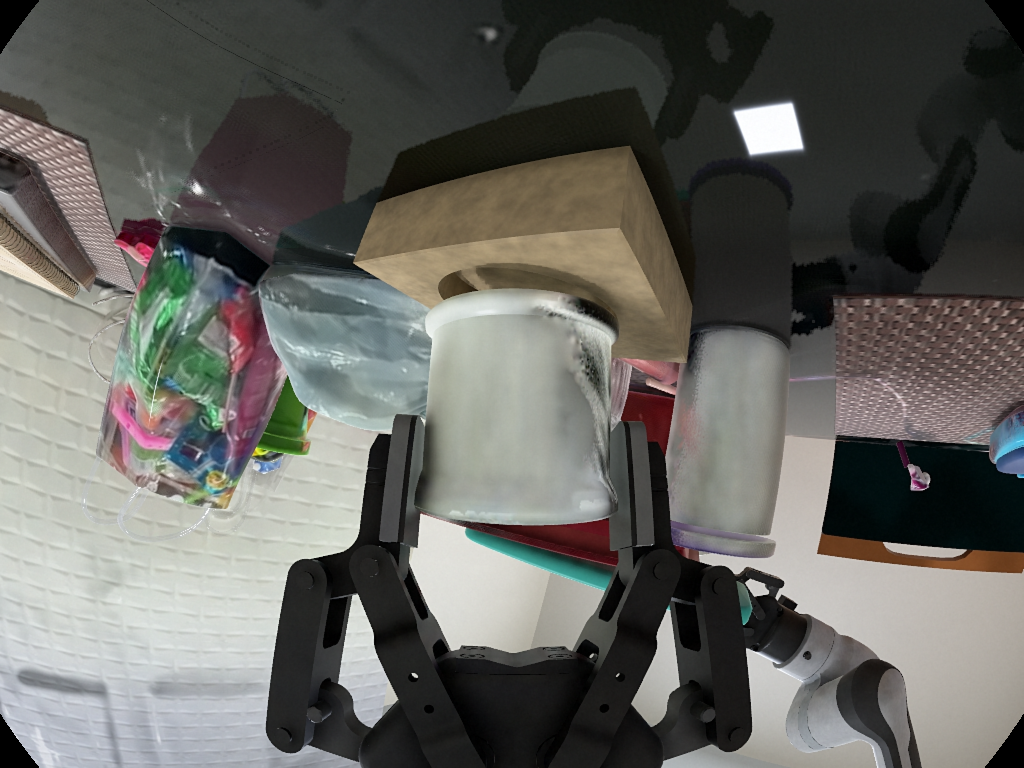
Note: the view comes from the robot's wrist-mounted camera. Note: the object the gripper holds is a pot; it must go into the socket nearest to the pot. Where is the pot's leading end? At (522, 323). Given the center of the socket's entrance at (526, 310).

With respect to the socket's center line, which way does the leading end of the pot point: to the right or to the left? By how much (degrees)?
9.9° left
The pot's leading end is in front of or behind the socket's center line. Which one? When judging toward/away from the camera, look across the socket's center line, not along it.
in front
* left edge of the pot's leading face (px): (427, 318)
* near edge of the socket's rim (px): (535, 272)
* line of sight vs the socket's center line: 70.1°
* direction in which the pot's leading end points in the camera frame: [0.05, -0.99, 0.16]
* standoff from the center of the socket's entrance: 7.4 mm
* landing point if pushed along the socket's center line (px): (527, 303)
